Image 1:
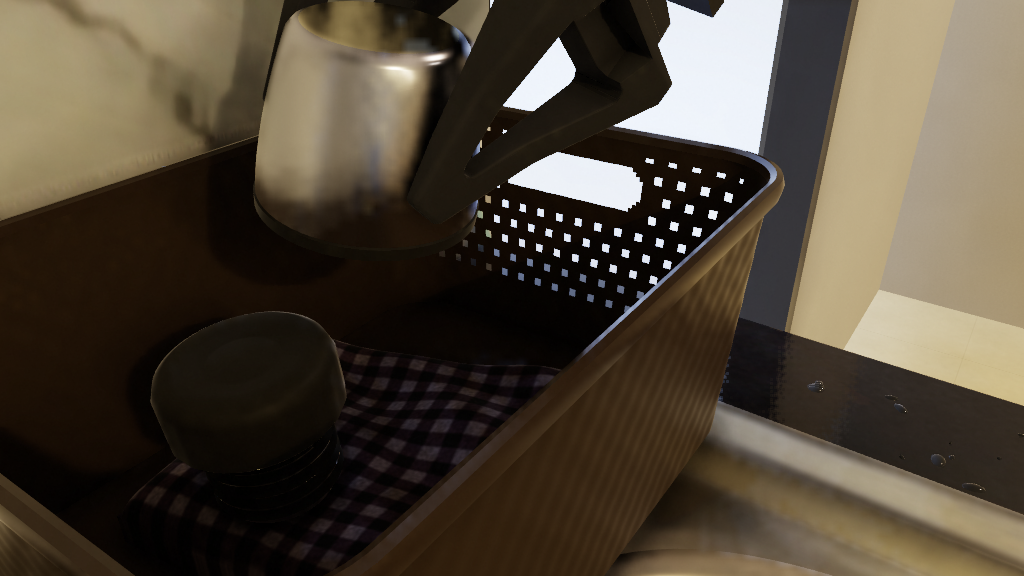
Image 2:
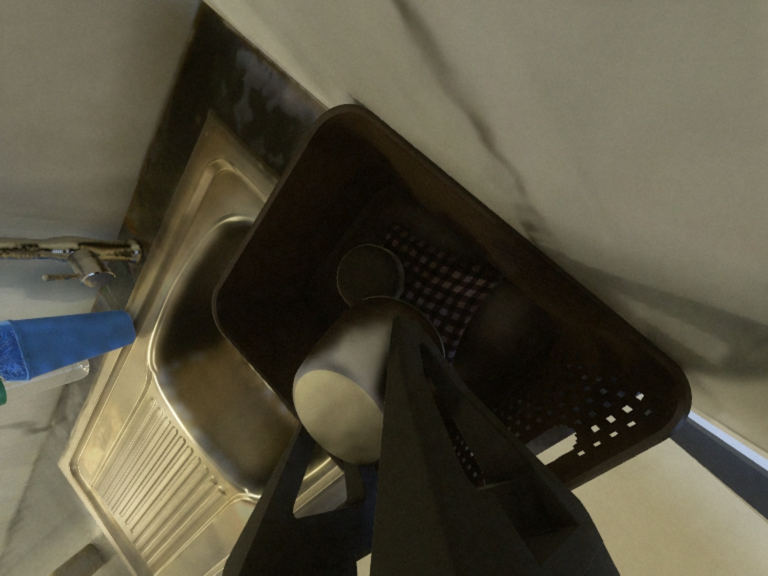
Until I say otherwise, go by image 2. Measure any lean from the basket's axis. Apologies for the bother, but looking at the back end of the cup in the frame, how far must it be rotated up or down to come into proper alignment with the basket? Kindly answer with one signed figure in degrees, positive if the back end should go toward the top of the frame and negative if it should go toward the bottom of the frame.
+9°
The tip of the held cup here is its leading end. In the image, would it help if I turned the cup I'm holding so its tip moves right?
No
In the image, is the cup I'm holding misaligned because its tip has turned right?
Yes
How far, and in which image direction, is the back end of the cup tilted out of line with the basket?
6° to the left
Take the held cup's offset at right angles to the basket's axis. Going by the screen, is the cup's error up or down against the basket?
The error is down on the screen.
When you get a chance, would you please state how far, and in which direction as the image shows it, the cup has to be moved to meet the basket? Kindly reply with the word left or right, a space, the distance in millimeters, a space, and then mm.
left 2.9 mm
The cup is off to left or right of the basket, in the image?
Right
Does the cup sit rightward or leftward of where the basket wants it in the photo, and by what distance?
Rightward, 2.9 mm
